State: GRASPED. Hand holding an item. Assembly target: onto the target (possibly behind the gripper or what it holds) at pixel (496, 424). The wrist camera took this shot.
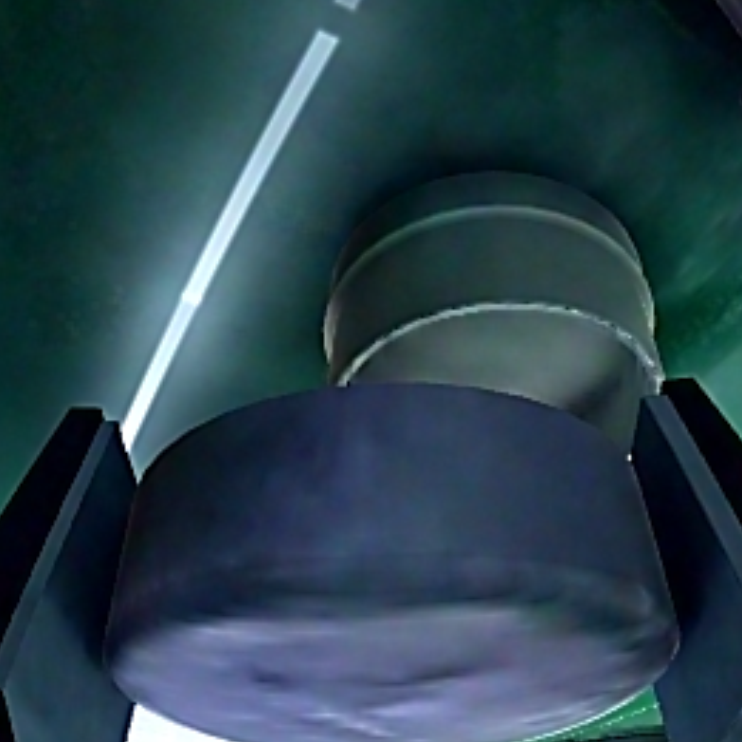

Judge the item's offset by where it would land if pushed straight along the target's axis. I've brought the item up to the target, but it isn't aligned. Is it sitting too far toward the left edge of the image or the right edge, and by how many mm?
The left edge, 16 mm

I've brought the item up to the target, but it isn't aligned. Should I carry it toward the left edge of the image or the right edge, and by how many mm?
The right edge, 16 mm

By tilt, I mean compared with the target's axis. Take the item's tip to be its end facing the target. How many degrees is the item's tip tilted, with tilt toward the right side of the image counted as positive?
-4.3°

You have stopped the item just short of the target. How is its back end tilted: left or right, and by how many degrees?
Right, 4.3°

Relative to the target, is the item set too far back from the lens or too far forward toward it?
Too far forward toward the lens, 17 mm.

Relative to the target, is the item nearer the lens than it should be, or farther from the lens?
Nearer
